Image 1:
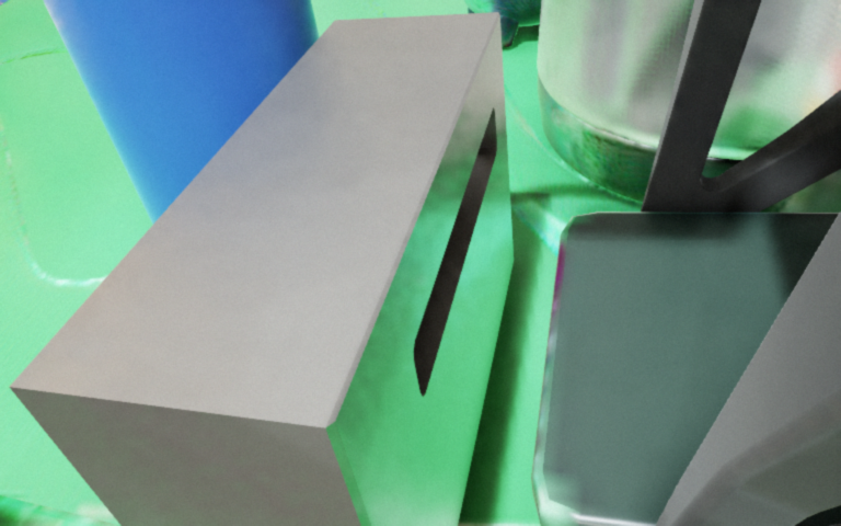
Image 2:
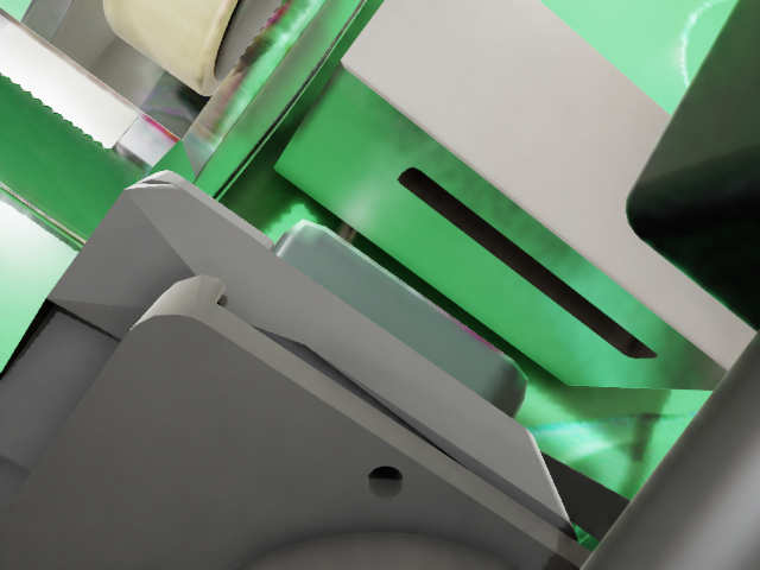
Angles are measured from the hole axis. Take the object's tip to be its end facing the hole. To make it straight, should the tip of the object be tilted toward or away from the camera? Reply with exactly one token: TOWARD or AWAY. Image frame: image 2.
TOWARD

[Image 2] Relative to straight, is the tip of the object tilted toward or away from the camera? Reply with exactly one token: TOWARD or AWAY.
AWAY

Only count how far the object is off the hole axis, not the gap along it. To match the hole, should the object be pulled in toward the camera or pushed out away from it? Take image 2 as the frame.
Pulled in

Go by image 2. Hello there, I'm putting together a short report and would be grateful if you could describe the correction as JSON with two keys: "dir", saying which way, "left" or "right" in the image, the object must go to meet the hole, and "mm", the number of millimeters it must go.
{"dir": "right", "mm": 21.4}

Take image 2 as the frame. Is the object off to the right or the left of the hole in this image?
The left
